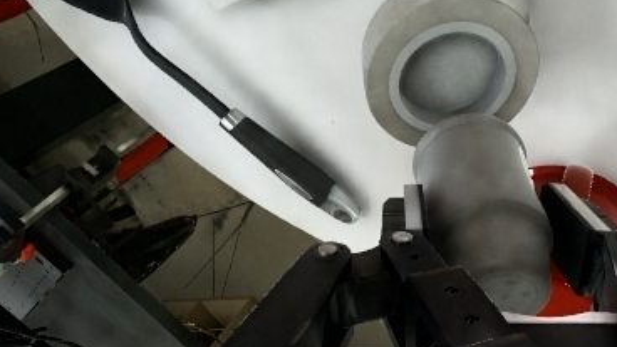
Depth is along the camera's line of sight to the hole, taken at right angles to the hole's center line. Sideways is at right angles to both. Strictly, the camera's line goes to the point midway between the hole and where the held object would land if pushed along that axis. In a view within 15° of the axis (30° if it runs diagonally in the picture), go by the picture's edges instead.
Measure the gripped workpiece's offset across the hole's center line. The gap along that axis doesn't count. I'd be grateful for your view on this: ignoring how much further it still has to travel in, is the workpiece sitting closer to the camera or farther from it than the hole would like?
farther

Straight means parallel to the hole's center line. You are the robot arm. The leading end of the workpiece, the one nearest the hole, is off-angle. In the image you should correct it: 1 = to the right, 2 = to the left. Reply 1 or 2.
2

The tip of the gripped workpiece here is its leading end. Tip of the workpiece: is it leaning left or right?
Right.

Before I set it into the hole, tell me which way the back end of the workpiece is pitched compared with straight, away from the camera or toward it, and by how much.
Toward the camera by 10°
